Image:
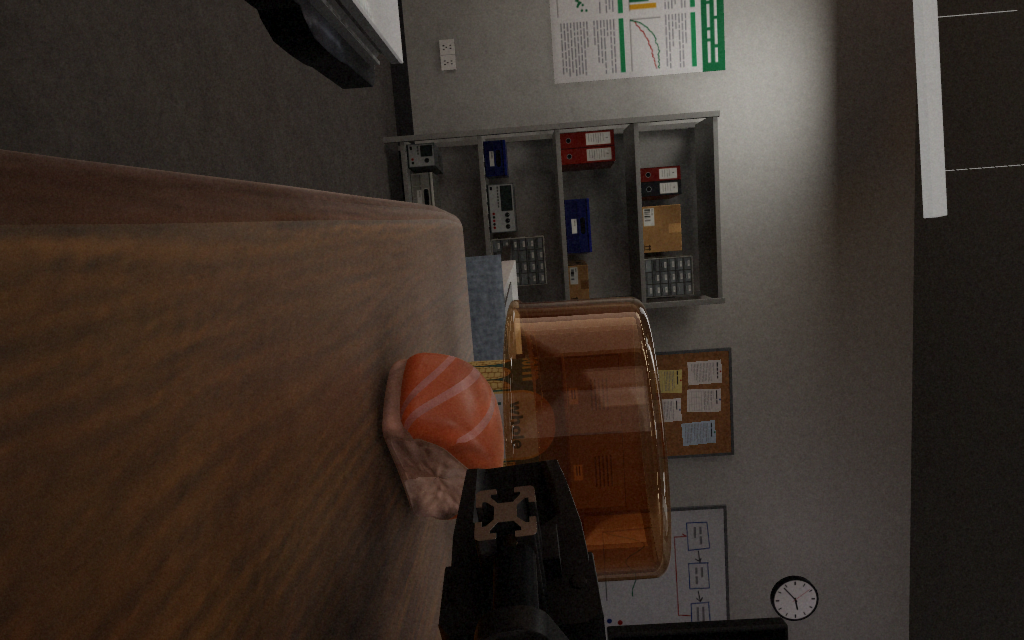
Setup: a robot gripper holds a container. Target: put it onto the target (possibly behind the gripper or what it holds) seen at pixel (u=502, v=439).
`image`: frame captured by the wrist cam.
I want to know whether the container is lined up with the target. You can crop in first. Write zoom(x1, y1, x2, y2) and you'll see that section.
zoom(370, 230, 780, 640)
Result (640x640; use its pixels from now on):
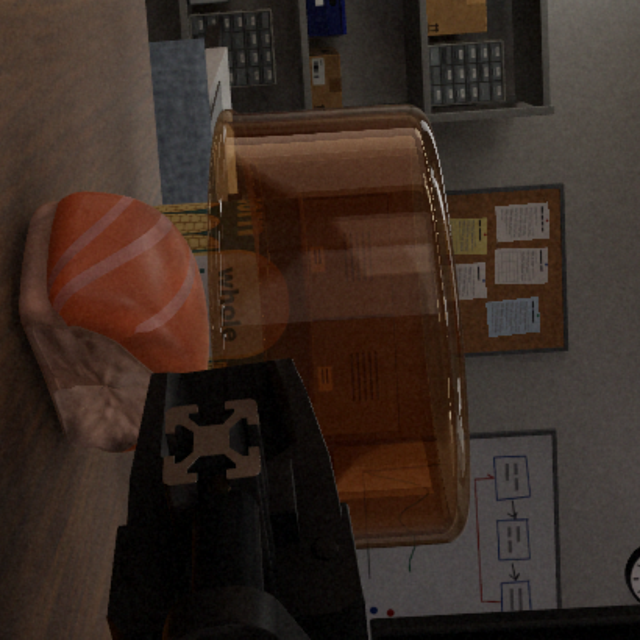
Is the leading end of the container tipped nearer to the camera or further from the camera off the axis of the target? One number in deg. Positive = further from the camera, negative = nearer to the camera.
5
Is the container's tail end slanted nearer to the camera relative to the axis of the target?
Yes
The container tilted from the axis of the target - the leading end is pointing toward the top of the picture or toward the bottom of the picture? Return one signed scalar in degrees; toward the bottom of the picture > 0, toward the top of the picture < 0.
0
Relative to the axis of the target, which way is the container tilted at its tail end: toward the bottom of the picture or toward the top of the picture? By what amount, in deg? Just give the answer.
0 deg
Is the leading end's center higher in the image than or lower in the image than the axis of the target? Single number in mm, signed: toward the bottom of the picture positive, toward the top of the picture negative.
0.4
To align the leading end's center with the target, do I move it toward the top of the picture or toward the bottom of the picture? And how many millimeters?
Up, 0.4 mm
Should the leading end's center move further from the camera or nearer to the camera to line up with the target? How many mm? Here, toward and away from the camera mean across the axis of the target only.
Hard to tell from this view: probably between 15.0 mm nearer and 6.0 mm further. I'd look again from closer, or from another side.
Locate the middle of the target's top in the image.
[207, 326]
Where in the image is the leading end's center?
[241, 326]
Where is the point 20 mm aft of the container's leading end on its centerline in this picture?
[344, 320]
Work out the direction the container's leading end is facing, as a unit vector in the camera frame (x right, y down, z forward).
[-0.99, 0.08, 0.12]
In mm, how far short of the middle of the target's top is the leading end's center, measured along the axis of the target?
6.7 mm
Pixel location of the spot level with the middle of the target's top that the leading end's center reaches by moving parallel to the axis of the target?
[206, 328]
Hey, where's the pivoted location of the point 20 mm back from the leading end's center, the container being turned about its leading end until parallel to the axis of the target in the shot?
[344, 320]
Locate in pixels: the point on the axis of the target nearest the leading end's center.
[241, 324]
